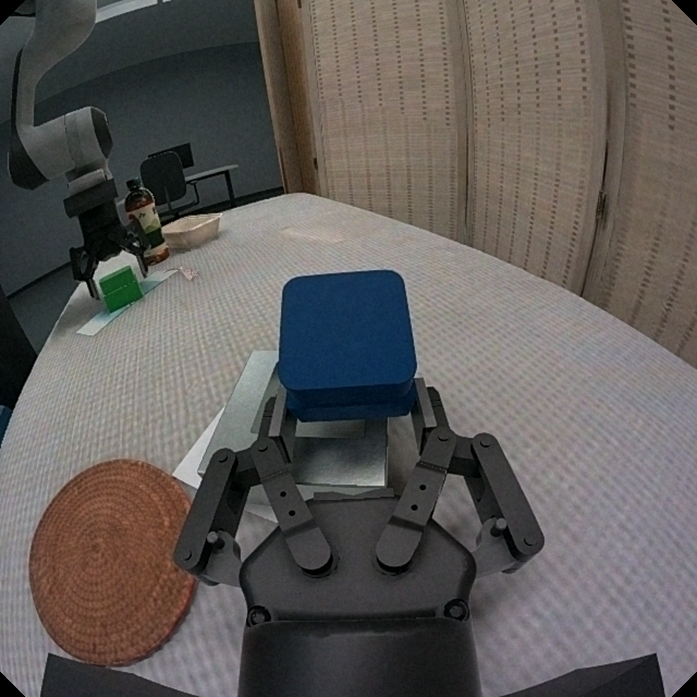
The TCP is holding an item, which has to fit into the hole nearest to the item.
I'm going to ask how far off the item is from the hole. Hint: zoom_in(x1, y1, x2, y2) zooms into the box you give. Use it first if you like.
zoom_in(190, 170, 520, 500)
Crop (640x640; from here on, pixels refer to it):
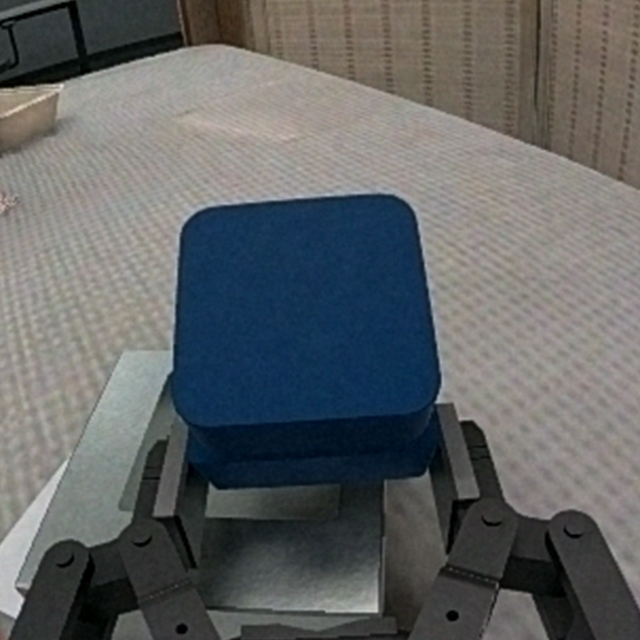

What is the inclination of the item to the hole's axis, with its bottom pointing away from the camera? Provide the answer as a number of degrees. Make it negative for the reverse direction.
28

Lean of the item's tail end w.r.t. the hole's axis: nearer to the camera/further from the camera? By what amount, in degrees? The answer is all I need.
28° nearer

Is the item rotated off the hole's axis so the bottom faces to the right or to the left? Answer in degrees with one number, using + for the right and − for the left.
3

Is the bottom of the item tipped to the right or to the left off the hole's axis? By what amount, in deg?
3° right

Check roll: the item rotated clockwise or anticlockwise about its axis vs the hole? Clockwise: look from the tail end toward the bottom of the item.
Anticlockwise

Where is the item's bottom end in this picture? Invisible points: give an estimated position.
[313, 384]

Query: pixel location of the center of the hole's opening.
[240, 435]

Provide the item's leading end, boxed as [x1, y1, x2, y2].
[212, 288, 427, 490]

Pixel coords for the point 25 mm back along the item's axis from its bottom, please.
[308, 351]

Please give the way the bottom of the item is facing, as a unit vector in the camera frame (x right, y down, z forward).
[0.06, 0.42, 0.91]

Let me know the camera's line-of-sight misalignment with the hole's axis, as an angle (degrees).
46

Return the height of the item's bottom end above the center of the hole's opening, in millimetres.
18

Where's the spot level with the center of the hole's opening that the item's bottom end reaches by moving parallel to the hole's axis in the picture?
[318, 426]

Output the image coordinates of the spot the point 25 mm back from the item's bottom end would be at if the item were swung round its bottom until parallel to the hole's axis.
[305, 318]

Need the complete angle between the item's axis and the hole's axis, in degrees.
28
